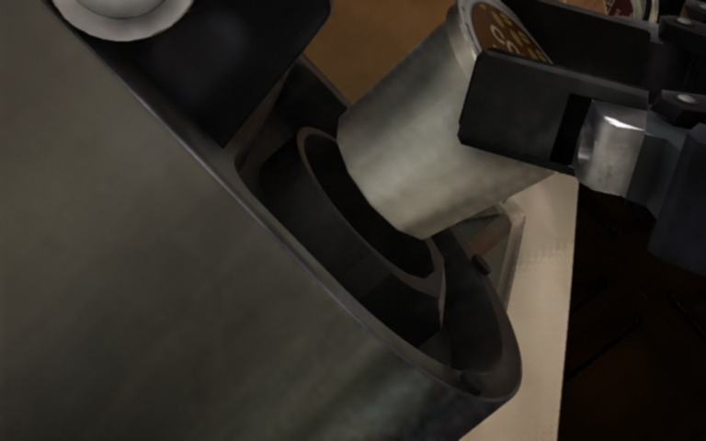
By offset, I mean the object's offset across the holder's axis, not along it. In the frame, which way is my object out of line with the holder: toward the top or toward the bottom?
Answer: top
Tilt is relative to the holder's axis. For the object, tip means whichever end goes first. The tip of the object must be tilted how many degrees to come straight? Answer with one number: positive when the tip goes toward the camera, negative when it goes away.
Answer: +7.4°
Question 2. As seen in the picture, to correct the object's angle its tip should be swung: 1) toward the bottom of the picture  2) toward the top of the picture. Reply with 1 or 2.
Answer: 1
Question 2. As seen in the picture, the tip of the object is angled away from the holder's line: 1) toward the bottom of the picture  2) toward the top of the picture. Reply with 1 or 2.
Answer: 2
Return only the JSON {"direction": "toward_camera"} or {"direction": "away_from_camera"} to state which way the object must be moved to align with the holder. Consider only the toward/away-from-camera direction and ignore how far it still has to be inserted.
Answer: {"direction": "toward_camera"}
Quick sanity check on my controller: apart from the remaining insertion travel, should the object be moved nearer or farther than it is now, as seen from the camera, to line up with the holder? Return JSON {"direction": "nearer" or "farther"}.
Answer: {"direction": "nearer"}
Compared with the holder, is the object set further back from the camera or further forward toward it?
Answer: Further back
